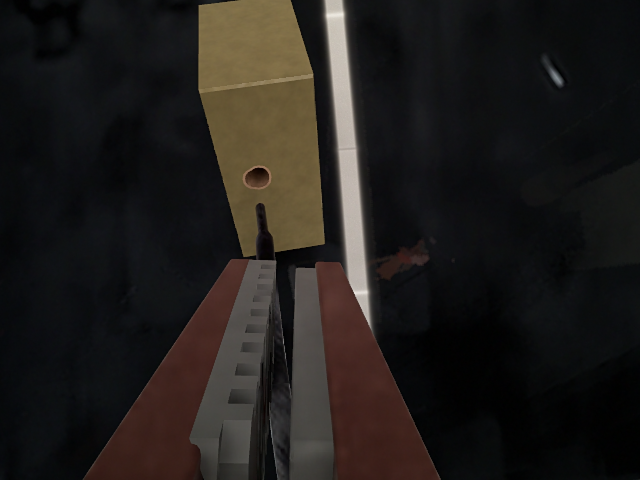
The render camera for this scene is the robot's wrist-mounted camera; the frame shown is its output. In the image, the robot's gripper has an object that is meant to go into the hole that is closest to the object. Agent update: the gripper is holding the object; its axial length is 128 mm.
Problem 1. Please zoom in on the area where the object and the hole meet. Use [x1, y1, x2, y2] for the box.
[160, 140, 300, 280]
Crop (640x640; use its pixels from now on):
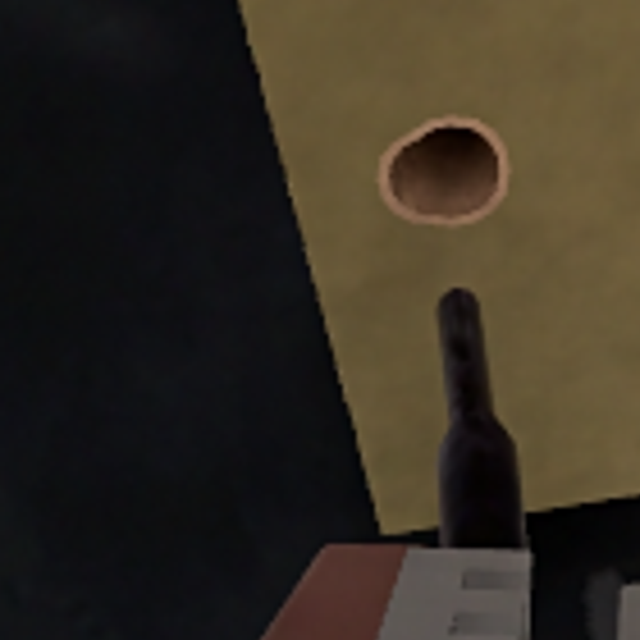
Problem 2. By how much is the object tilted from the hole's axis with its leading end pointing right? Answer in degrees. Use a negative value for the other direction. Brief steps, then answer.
Leading end at [457, 308]
10 mm back along its center line: [478, 459]
If it were straight, that would be at [476, 465]
The difference has a component of 2.6 px right
At about 22.98 px/mm, that's 2.6 / 22.98 = 0.1 mm
Its rear end leans asin(0.1 / 10) = 1° that way, so its leading end points left
Answer: -1
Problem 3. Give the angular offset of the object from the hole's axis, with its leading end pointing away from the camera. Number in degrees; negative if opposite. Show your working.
If it were straight, the object would be seen about 44° from end-on
It's seen about 42° from end-on
Its rear end leans 44 - 42 = 2° closer to the camera, so its leading end points farther from the camera
Answer: +2
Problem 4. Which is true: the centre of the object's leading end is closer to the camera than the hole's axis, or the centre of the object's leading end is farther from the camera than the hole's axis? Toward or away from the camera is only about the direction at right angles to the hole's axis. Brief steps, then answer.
Leading end at [457, 308], hole at [447, 172]
Gap along the axis ≈ 2.5 mm
Pushed straight in, it lands at [453, 272]
Its miss has a component of 99.2 px farther from the camera
Scale that way ≈ 16.19 px/mm
Offset = 99.2 / 16.19 = 6.1 mm
Answer: farther
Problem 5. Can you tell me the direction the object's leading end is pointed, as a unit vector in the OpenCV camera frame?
[-0.18, -0.71, 0.69]
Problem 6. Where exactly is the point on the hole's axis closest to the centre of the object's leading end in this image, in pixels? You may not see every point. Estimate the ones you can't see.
[451, 209]
